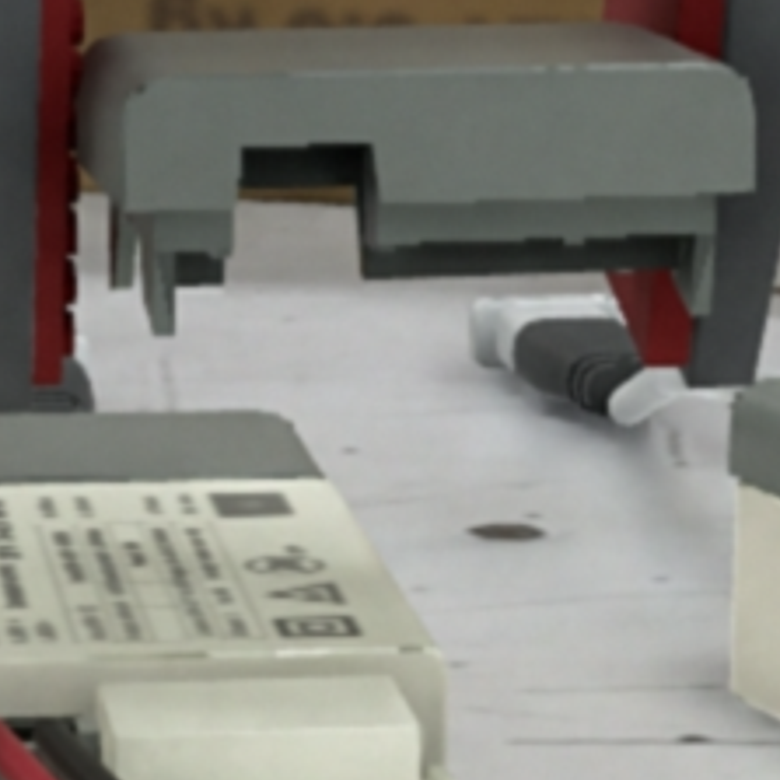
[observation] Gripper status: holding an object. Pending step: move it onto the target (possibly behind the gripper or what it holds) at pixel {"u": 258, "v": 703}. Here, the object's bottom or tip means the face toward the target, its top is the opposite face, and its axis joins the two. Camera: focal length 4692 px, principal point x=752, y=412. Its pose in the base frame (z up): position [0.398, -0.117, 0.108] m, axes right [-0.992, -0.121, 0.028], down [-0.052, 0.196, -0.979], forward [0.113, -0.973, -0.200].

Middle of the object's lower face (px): x=404, y=307
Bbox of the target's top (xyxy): [95, 673, 425, 735]
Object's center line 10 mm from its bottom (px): x=403, y=155
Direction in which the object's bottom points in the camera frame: [-0.01, 0.98, 0.19]
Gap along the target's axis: 26 mm
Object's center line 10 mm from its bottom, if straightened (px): x=406, y=155
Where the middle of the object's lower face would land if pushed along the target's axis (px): x=399, y=698
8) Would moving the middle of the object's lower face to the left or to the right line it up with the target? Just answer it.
Left
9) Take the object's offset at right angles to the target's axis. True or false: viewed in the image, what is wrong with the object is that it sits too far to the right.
True
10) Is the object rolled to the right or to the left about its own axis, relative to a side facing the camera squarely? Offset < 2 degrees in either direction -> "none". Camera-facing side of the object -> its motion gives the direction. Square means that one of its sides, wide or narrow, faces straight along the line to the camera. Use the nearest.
Right
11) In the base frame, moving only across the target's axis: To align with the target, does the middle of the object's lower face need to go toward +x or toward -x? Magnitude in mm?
+x, 9 mm
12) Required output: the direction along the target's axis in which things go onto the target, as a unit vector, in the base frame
[0.00, 0.00, -1.00]
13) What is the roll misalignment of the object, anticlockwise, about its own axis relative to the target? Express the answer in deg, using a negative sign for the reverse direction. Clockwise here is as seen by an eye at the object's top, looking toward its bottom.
1
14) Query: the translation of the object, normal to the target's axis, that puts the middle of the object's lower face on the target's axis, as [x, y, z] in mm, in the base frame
[8.8, 3.3, 0.0]
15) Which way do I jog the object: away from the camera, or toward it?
toward
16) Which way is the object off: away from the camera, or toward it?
away
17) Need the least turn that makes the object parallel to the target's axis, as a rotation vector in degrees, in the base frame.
[-1, -1, 0]
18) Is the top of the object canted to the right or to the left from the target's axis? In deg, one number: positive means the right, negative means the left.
-1
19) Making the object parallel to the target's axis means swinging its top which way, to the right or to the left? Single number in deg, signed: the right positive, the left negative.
1
